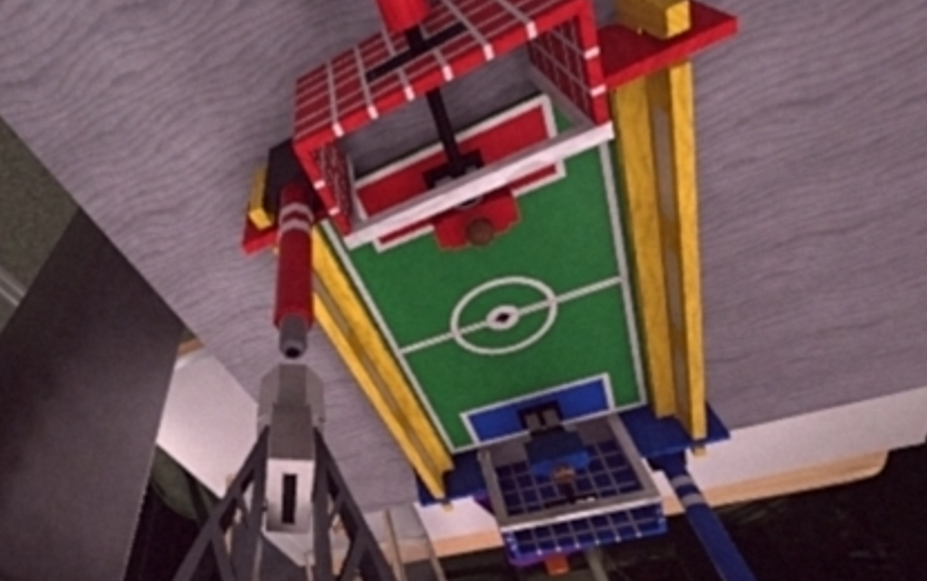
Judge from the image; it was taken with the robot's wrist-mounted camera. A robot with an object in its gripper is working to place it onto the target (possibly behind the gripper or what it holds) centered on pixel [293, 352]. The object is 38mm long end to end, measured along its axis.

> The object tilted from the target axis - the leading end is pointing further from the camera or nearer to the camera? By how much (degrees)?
Further, 14°

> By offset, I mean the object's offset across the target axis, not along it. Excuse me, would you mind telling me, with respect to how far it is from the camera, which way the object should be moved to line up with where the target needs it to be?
Farther from the camera

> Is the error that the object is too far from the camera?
No
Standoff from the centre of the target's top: 16.7 mm
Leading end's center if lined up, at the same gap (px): [292, 397]
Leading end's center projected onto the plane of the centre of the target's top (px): [292, 344]
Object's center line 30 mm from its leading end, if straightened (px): [289, 492]
